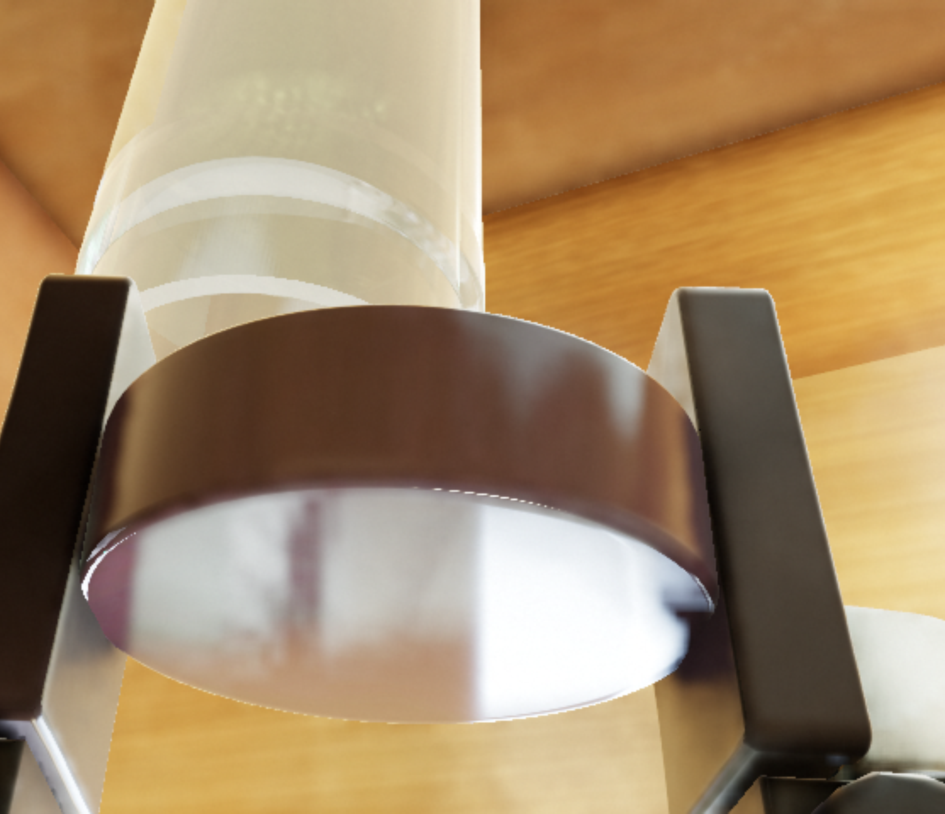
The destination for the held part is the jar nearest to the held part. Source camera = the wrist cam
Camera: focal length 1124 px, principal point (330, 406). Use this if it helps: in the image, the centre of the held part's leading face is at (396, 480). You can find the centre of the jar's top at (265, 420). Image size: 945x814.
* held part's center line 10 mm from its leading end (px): (393, 604)
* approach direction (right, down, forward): [0.06, -0.79, 0.61]
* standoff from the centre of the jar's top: 16.3 mm
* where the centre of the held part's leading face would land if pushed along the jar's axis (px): (402, 321)
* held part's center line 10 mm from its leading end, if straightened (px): (392, 598)
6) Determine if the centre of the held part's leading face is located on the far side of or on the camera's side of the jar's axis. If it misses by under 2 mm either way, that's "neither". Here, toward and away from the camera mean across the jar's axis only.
camera's side
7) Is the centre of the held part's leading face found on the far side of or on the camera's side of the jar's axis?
camera's side
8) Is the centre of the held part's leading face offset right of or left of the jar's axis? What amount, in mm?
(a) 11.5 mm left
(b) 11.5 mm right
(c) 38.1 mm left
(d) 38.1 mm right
b
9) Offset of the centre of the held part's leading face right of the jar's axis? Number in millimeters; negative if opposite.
11.5
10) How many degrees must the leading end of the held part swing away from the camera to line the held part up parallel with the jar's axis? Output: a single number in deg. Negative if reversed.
5
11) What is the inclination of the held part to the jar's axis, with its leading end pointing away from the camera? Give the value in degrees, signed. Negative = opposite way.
-5
